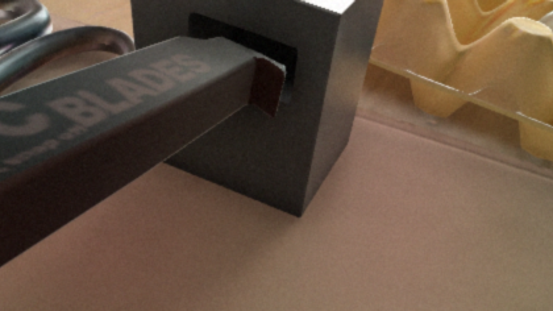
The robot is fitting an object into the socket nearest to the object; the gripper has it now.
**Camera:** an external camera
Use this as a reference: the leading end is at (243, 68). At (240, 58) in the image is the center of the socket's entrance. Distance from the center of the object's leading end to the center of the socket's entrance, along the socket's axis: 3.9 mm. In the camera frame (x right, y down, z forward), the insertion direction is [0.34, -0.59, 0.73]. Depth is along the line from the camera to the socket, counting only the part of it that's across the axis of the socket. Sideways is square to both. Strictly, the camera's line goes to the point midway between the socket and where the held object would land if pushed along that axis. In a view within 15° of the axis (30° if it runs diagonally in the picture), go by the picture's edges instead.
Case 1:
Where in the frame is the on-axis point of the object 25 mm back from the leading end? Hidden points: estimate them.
(186, 98)

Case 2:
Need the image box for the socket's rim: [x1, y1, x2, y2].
[188, 9, 298, 104]

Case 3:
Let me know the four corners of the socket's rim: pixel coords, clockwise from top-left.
(188, 9), (298, 48), (290, 104), (189, 67)

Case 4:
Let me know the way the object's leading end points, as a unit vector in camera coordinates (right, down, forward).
[0.31, -0.44, 0.84]

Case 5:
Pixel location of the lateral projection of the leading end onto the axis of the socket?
(233, 64)

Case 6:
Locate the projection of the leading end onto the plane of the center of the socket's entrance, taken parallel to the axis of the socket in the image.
(251, 62)

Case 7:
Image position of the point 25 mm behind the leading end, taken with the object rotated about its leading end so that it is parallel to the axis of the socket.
(186, 118)

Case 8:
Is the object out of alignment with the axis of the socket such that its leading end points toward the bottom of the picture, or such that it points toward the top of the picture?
Down

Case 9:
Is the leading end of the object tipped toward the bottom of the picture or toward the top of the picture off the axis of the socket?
Down

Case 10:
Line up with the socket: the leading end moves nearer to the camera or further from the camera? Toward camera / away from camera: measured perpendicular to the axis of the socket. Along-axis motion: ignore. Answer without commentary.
Further

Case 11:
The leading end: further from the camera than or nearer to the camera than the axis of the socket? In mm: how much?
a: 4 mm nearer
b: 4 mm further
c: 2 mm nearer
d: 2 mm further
c

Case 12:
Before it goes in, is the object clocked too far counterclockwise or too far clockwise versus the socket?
clockwise

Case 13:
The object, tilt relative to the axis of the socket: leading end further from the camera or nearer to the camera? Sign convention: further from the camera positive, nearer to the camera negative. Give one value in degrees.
8
